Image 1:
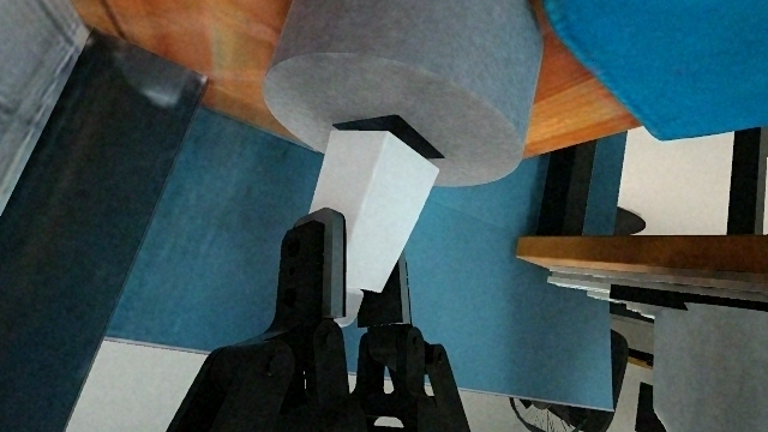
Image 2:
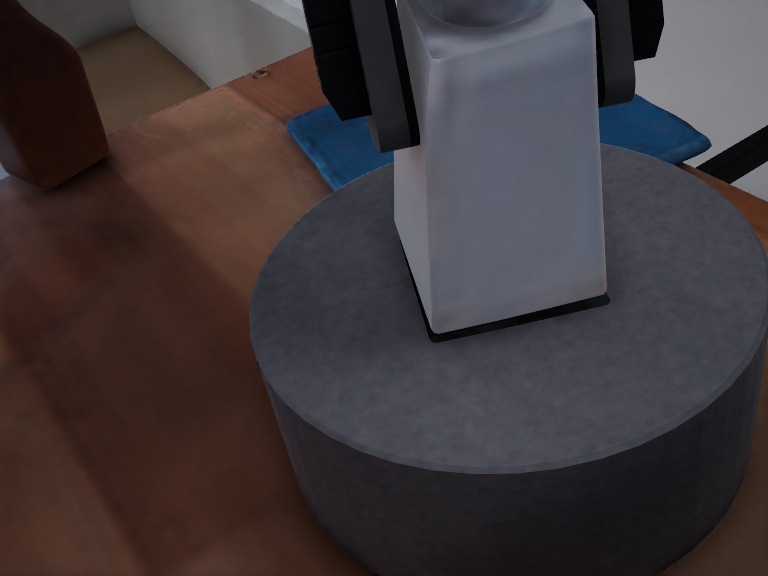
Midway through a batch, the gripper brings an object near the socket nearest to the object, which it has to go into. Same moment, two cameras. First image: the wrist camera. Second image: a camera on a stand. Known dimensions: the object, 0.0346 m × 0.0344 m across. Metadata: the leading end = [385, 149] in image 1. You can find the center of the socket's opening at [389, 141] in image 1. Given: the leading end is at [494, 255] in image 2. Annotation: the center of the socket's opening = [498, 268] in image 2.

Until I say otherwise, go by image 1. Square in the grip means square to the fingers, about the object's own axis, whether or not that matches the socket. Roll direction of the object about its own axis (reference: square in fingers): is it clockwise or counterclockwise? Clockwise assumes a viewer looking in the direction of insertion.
counterclockwise
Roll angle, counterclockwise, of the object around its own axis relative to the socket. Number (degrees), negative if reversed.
2
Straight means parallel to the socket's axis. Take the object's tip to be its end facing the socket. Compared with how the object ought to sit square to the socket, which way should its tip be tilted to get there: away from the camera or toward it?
Away from the camera
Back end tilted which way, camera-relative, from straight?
Away from the camera.
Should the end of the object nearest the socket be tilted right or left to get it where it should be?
left
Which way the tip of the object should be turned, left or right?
It should be turned to the left.
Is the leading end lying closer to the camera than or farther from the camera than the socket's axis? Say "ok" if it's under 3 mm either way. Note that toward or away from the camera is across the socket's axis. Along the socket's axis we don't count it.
ok
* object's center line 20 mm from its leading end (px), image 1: [369, 194]
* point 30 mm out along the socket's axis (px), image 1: [369, 210]
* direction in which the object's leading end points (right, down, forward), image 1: [0.33, -0.94, 0.08]
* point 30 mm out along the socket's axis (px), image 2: [485, 141]
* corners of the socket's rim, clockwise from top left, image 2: [399, 238], [556, 203], [612, 303], [430, 344]
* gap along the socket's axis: 3.7 mm
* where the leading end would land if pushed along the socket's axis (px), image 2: [496, 269]
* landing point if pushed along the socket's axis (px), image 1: [388, 141]
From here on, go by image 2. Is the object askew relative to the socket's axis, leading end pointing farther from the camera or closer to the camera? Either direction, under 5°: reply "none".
farther
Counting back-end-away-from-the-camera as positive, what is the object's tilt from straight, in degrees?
-7 degrees
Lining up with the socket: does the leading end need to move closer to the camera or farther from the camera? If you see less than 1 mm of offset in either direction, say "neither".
neither
